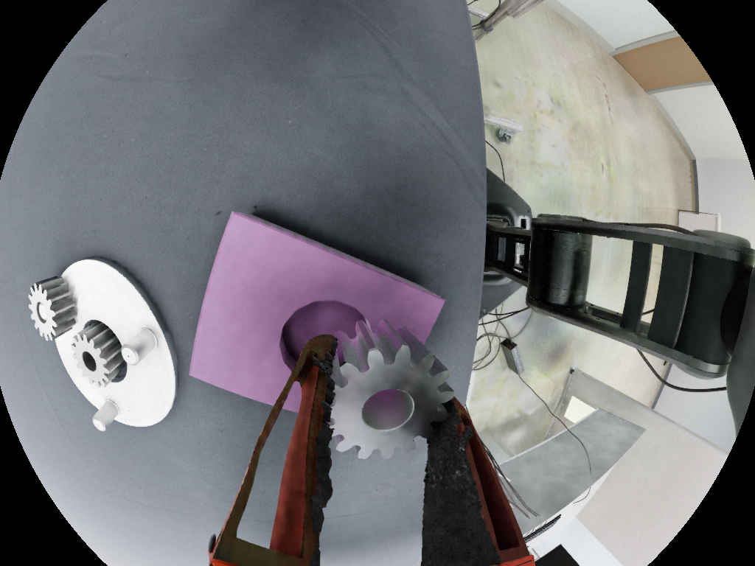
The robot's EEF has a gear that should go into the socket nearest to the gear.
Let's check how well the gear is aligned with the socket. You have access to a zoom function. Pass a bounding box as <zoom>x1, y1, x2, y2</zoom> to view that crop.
<zoom>230, 210, 480, 460</zoom>
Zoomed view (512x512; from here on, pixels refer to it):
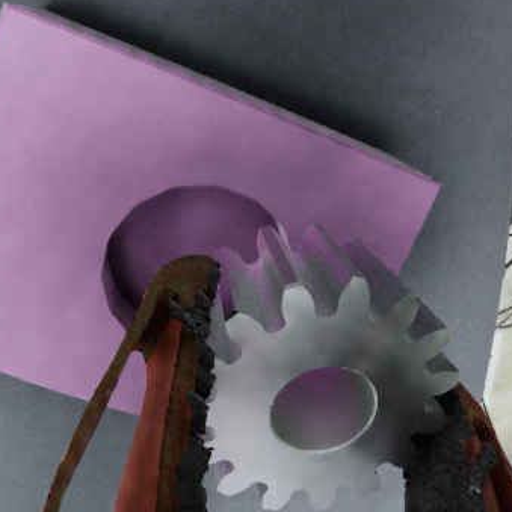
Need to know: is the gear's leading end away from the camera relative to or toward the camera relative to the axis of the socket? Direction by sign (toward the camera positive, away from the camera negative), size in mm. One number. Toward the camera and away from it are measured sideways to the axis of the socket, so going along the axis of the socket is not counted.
1.3
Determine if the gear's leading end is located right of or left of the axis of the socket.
Right
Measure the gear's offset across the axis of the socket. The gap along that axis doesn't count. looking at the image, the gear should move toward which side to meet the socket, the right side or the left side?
the left side
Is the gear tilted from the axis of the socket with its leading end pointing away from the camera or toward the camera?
Away
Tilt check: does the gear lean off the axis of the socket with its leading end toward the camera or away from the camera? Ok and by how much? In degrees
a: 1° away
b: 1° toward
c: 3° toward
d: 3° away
d
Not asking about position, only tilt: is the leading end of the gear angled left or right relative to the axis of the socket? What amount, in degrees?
Right, 2°
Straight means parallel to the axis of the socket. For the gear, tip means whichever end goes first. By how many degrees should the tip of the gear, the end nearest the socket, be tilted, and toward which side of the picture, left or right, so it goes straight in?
2° to the left
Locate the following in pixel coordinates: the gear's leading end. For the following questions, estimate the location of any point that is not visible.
x=291, y=332
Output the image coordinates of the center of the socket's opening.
x=199, y=278
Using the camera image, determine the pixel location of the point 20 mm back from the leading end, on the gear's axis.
x=316, y=394
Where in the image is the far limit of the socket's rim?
x=225, y=356
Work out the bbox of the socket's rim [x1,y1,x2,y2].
[102, 185, 294, 359]
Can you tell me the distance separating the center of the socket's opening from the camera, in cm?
13.3 cm
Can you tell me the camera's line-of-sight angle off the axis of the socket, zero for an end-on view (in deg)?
26°
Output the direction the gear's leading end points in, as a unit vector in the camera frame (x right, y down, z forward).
[-0.20, -0.16, 0.97]
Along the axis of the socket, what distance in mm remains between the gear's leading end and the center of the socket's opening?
35.9 mm
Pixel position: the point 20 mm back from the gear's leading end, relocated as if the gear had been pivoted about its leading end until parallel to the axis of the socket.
x=322, y=398
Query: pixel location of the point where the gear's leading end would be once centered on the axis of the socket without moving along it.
x=214, y=362
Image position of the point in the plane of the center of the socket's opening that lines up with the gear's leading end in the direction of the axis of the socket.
x=257, y=256
